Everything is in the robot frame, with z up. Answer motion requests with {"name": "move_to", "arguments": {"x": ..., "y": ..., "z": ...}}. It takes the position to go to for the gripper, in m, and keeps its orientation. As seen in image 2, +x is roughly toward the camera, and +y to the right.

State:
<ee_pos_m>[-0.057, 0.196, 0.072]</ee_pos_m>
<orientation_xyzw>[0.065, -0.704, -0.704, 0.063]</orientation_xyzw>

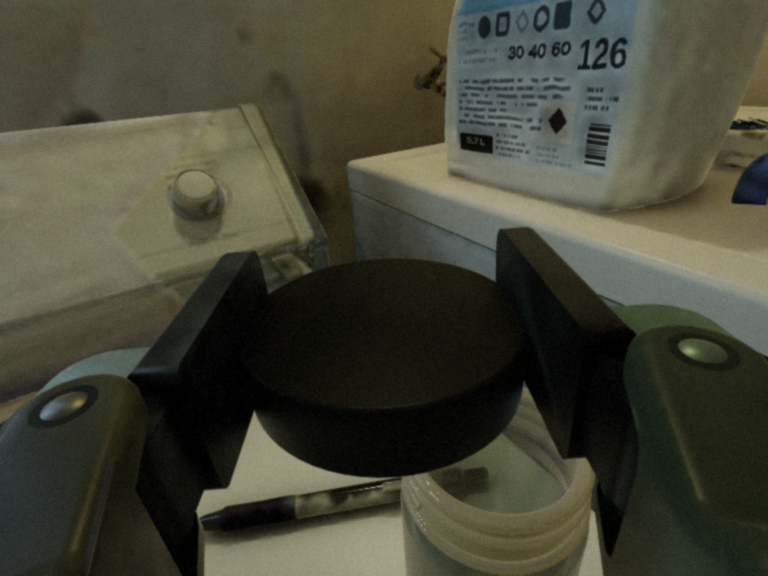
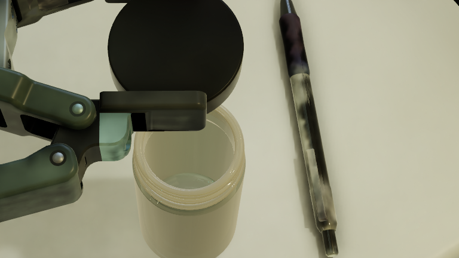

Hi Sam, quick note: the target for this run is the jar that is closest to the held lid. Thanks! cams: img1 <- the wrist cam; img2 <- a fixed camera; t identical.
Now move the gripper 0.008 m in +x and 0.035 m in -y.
{"name": "move_to", "arguments": {"x": -0.049, "y": 0.161, "z": 0.072}}
